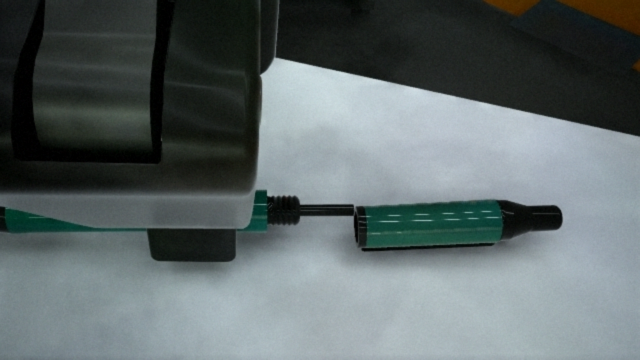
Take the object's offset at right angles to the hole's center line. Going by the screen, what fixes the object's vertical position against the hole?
Bring it lower
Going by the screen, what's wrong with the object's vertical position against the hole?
It's high
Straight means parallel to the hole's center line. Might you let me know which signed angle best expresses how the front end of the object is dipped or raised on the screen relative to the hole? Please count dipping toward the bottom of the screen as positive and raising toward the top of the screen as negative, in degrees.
+2°
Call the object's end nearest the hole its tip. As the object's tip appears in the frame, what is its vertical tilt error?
Tip tilted down
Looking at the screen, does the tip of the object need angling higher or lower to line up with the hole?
Higher
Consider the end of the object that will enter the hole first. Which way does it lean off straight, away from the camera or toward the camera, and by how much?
Away from the camera, 3°
